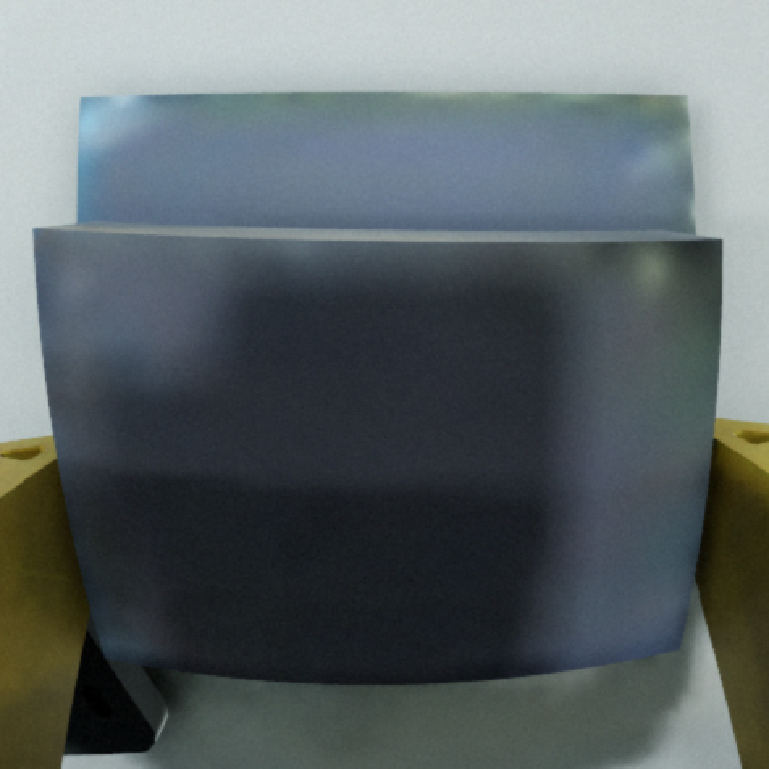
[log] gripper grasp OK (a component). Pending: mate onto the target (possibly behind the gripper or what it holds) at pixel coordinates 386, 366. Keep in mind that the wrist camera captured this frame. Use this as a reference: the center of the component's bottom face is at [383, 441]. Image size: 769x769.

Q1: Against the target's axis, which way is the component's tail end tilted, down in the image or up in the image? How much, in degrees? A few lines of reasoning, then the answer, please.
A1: Leading end at [383, 441]
10 mm back along its center line: [383, 467]
If it were straight, that would be at [383, 462]
The difference has a component of 4.5 px down in the image
At about 6.37 px/mm, that's 4.5 / 6.37 = 0.7 mm
Its tail end leans asin(0.7 / 10) = 4° that way, so its leading end points up in the image
So: 4° down
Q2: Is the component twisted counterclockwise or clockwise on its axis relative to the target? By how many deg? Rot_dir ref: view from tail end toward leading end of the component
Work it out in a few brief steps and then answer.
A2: Across its leading end, its midline runs from [108, 426] to [659, 421]
Matched to the target, that would run from [108, 427] to [659, 420]
So it's rolled about 0°
So: 0°
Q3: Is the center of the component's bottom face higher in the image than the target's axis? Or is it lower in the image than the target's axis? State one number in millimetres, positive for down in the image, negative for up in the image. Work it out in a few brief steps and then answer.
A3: Leading end at [383, 441], target at [386, 366]
Gap along the axis ≈ 14.6 mm
Pushed straight on, it lands at [384, 415]
Its miss has a component of 49.4 px down in the image
Scale that way ≈ 5.36 px/mm
Offset = 49.4 / 5.36 = 9.2 mm
So: 9.2
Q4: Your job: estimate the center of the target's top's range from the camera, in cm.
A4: 11.6 cm
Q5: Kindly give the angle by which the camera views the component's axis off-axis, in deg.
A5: 23
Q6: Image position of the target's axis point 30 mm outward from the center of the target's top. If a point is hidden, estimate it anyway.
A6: [384, 412]
